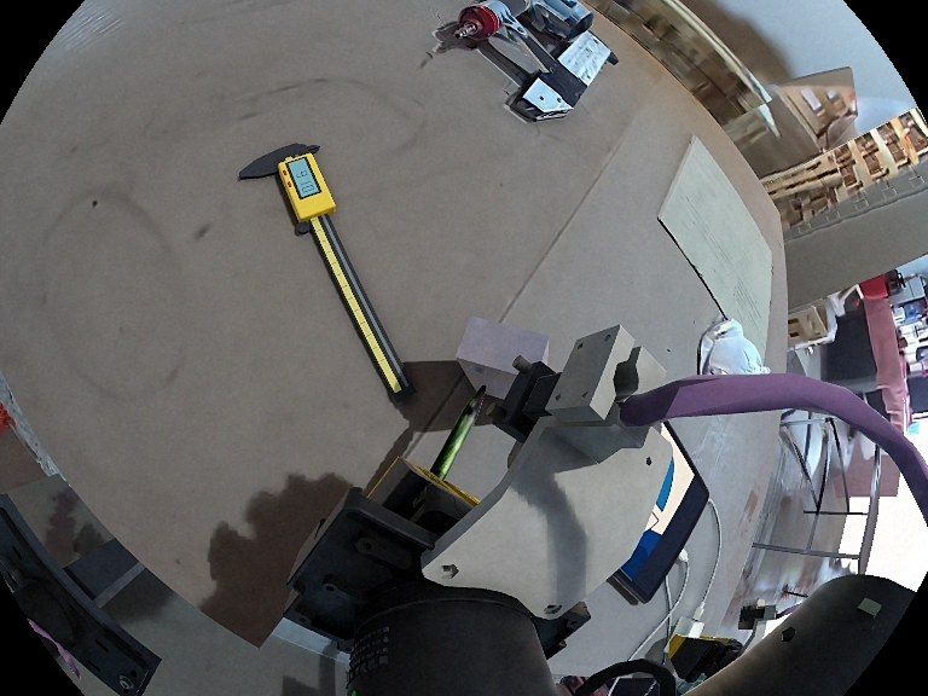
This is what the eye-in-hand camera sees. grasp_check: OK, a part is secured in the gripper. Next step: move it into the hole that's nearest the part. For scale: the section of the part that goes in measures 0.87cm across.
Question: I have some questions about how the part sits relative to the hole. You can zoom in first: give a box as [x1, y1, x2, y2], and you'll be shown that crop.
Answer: [430, 320, 560, 450]
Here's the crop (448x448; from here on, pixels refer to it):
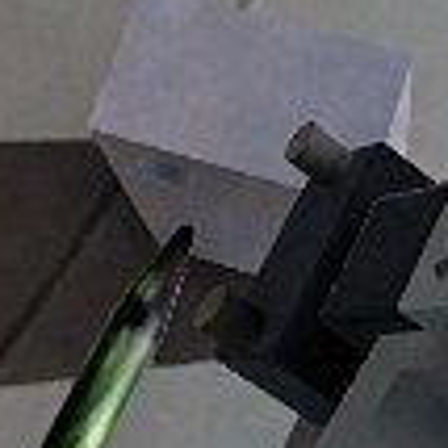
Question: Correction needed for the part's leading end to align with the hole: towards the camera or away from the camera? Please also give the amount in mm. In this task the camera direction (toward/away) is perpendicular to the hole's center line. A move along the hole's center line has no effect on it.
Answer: Unclear from this view: probably between 13.0 mm towards and 1.0 mm towards. I'd look again from closer, or from another side.
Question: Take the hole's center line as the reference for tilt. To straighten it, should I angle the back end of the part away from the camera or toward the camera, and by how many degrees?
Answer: Away from the camera, 9.3 degrees
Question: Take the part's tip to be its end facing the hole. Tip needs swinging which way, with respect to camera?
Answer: Toward the camera.
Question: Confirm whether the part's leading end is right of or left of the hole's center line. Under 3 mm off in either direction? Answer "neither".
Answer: right
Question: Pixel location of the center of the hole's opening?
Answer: x=165, y=172
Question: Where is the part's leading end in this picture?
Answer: x=190, y=223
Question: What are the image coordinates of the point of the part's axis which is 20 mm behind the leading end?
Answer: x=139, y=320
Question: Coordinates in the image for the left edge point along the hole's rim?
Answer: x=136, y=161
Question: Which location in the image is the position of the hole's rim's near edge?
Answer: x=168, y=163
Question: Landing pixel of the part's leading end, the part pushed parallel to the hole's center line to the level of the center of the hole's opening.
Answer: x=202, y=190
